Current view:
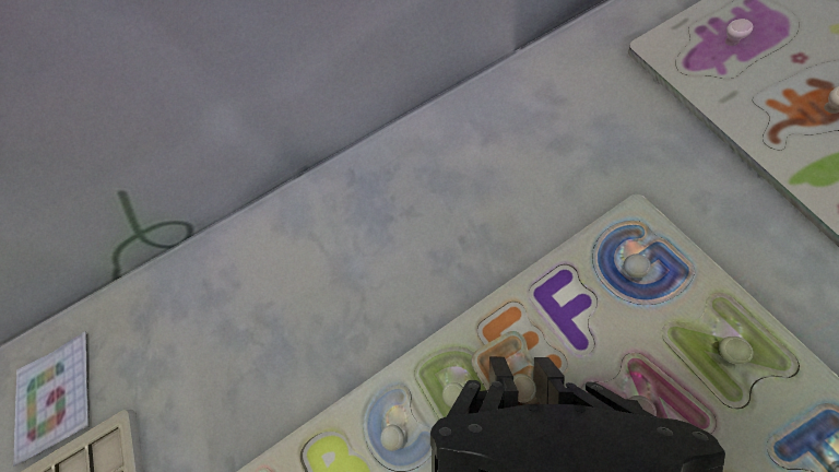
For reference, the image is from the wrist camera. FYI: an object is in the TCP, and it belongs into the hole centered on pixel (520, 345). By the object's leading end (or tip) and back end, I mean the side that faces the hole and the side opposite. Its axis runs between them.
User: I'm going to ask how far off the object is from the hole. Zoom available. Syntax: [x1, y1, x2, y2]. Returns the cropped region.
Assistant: [380, 222, 630, 472]
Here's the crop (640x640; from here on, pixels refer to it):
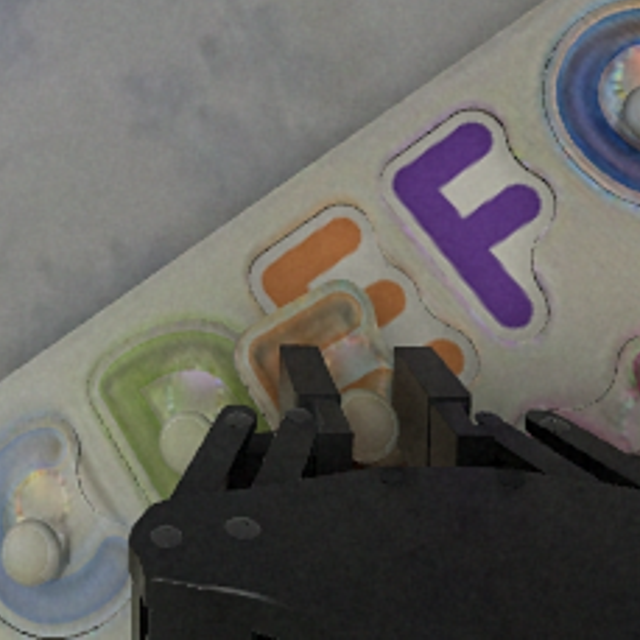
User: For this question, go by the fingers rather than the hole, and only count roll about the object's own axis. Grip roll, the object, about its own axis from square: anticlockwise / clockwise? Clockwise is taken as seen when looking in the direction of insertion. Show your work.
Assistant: Across its leading end, its midline runs from (283, 305) to (425, 524)
Square in the fingers, that would run from (341, 289) to (362, 543)
So it's rolled about 31° anticlockwise
So: Anticlockwise
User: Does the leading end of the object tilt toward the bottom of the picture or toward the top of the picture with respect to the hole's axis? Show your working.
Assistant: Leading end at (351, 410)
10 mm back along its center line: (363, 406)
If it were straight, that would be at (349, 410)
The difference has a component of 4.5 px toward the top of the picture
At about 5.81 px/mm, that's 4.5 / 5.81 = 0.8 mm
Its back end leans asin(0.8 / 10) = 5° that way, so its leading end points toward the bottom of the picture
So: Down
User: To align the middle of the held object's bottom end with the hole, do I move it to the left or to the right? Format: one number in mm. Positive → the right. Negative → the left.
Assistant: 2.2
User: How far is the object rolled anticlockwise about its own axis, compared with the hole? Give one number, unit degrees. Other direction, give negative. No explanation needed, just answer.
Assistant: -4
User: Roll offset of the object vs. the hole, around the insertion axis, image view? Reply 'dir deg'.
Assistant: cw 4
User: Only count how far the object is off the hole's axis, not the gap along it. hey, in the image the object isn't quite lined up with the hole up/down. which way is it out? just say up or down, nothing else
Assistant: down
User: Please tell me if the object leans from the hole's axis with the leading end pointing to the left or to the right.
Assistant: Left
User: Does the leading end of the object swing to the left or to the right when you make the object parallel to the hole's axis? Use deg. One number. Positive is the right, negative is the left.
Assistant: 15
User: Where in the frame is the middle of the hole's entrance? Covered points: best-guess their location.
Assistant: (357, 317)
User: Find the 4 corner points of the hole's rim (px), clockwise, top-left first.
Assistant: (233, 272), (344, 187), (494, 367), (372, 460)
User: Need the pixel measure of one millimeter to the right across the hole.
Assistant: 4.8
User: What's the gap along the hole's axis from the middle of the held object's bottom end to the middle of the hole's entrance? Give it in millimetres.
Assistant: Unclear when looking along the axis: probably 0 to 21 mm. A look from the side would settle it.
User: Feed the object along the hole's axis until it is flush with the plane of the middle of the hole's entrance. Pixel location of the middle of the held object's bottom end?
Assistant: (354, 409)
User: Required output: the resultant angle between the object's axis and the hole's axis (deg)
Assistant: 16 deg
